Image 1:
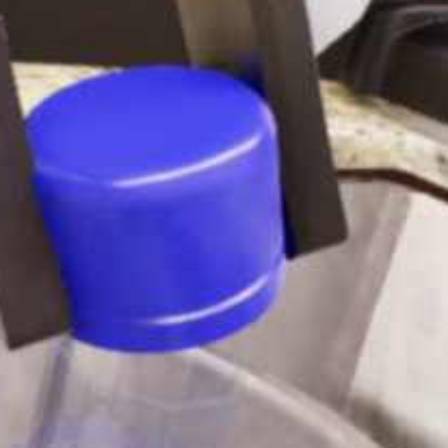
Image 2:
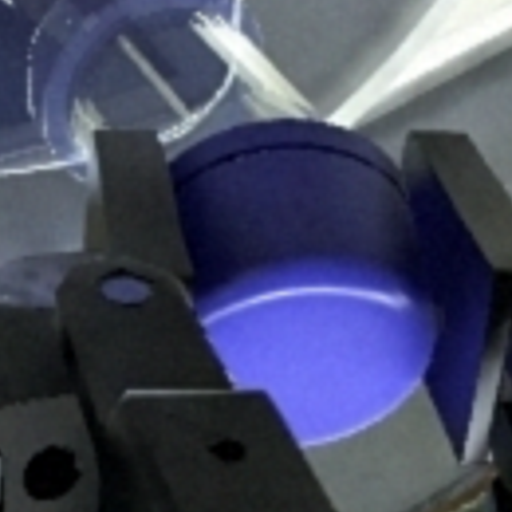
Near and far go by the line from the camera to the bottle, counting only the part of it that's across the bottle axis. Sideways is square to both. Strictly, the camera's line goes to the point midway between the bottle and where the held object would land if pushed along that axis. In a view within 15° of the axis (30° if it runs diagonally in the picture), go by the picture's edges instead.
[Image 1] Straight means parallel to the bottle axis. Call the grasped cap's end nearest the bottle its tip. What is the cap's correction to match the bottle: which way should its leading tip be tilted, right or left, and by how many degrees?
Left, 16 degrees

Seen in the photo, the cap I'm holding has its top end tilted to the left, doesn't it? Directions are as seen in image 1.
Yes

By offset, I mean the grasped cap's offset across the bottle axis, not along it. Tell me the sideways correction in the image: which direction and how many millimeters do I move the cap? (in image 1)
Right, 1.6 mm

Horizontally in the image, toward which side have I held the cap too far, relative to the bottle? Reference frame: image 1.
The left.

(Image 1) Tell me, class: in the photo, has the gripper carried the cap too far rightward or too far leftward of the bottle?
It has carried it too far leftward.

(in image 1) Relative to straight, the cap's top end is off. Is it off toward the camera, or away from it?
toward

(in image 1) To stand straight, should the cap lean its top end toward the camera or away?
away

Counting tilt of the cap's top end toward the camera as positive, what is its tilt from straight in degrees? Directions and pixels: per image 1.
16°

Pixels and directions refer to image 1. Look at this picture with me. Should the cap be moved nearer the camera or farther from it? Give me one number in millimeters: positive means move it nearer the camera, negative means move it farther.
+1.3 mm

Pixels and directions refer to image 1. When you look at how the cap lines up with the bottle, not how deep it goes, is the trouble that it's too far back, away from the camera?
Yes
